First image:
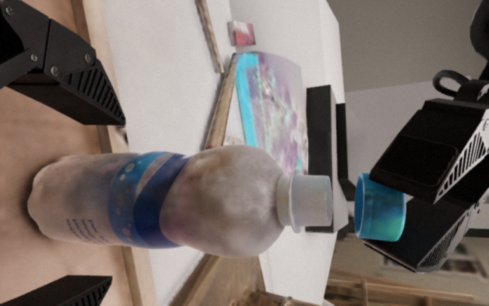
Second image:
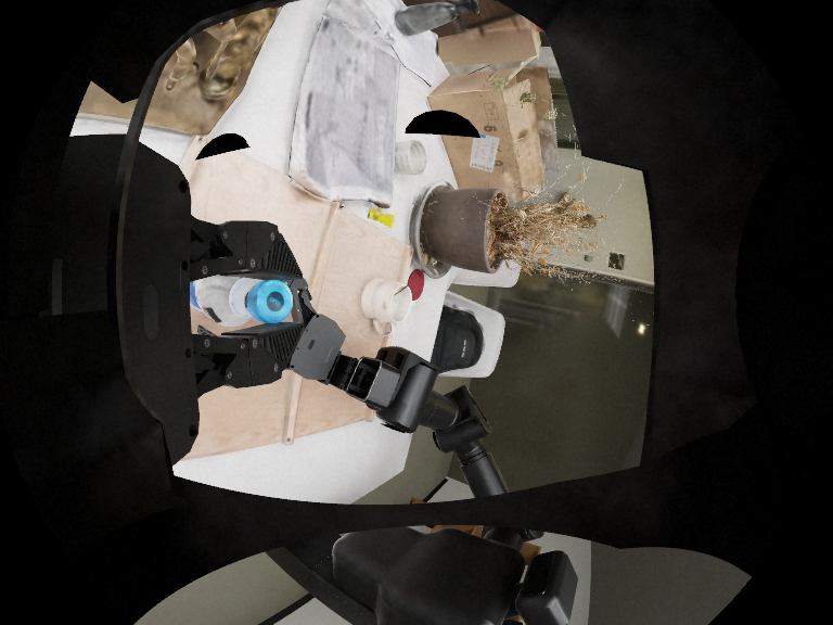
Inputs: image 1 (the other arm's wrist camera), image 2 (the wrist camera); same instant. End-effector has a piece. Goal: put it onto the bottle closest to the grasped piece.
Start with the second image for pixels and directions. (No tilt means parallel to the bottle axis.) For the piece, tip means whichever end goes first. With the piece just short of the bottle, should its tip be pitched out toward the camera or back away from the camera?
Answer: Out toward the camera
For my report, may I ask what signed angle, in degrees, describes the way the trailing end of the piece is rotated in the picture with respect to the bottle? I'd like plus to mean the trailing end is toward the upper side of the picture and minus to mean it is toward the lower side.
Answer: +8°
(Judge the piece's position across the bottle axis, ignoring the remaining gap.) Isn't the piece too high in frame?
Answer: Yes
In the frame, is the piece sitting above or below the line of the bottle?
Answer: Above
